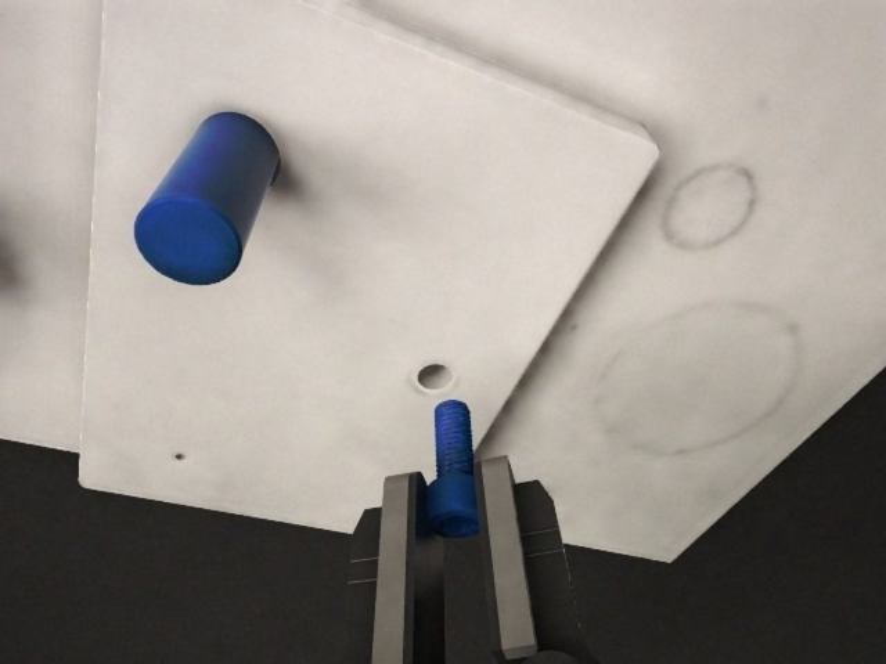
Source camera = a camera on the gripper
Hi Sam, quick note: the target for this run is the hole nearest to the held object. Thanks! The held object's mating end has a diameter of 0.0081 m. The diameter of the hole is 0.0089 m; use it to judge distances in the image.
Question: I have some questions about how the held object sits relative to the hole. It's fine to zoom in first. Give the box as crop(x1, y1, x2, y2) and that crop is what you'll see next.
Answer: crop(300, 240, 620, 560)
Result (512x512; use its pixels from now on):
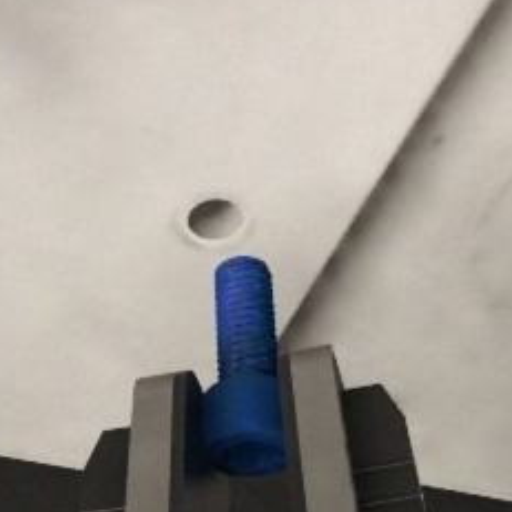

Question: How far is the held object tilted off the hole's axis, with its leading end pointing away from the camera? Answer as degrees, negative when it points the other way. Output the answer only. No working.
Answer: -7.9

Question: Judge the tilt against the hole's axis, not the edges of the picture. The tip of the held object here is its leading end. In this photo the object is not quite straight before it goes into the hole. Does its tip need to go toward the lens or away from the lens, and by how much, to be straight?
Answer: Away from the lens, 7.9°

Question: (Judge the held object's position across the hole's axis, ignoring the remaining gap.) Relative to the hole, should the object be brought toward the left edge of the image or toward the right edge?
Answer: It should be brought toward the left edge.

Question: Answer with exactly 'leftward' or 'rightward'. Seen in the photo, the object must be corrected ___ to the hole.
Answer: leftward

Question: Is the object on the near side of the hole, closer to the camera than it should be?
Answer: Yes

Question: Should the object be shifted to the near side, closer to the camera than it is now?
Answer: No

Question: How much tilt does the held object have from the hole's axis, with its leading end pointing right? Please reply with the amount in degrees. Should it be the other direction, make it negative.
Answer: 1.4

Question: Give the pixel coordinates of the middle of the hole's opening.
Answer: [215, 220]

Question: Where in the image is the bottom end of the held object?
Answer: [242, 273]

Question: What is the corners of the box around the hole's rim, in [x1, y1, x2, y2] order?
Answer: [188, 200, 242, 240]

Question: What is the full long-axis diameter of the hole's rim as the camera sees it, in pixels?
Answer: 55 px

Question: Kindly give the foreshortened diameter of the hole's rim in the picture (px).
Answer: 40 px

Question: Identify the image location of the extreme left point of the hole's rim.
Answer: [188, 222]

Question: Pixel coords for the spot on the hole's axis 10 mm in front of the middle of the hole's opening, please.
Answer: [218, 264]

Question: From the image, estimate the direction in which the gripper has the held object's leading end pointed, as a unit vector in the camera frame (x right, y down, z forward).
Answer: [-0.04, -0.73, 0.68]

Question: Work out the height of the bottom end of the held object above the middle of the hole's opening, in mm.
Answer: 20.2 mm

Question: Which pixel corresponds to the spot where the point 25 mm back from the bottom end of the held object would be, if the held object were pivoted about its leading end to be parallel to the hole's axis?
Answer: [255, 418]

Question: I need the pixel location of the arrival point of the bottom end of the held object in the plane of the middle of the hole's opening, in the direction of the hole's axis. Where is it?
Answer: [234, 181]

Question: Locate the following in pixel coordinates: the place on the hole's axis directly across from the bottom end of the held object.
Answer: [221, 313]
